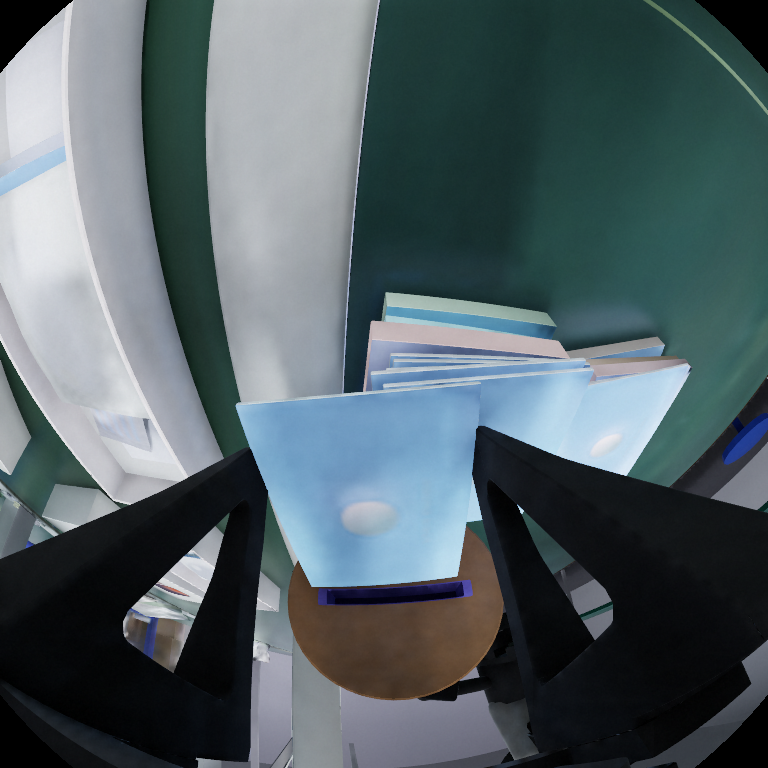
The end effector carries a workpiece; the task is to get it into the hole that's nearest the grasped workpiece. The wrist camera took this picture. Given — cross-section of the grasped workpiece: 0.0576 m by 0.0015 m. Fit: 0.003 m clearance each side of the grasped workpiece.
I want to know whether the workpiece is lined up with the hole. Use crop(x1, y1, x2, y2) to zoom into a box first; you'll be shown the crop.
crop(250, 330, 600, 680)
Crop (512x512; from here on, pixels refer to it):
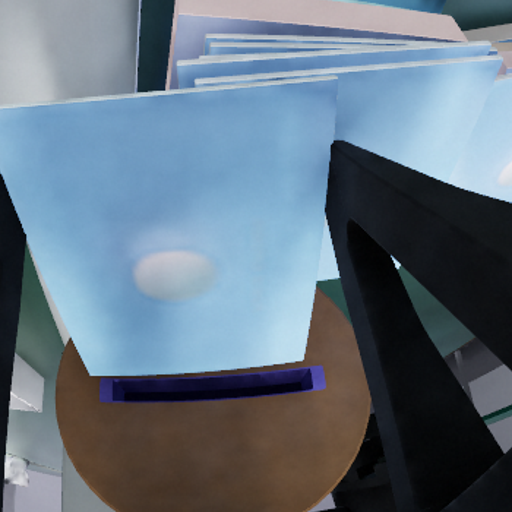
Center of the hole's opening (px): [212, 388]
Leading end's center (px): [196, 370]
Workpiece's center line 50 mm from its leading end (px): [176, 252]
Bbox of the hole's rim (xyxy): [112, 367, 313, 401]
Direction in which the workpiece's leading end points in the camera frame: [0.08, 0.87, 0.48]
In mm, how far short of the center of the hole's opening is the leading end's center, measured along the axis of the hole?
Unclear from nearly end-on: roughly 22 to 40 mm. A side view would help.
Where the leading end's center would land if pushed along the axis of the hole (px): [200, 389]
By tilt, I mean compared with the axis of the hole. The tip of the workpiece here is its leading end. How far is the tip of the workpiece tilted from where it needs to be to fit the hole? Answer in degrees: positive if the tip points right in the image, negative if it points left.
+2°
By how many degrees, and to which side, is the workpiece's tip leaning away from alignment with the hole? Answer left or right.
2 degrees, right
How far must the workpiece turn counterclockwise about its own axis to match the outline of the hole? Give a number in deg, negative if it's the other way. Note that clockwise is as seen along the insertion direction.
-1
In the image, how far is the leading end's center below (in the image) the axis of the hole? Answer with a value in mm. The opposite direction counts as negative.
0.3
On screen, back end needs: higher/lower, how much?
Lower, 14°
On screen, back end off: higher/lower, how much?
Higher, 14°
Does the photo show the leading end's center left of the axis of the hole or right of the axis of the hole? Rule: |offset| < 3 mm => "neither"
Left
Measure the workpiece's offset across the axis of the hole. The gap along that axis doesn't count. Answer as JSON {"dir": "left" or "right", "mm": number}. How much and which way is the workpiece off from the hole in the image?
{"dir": "left", "mm": 3.8}
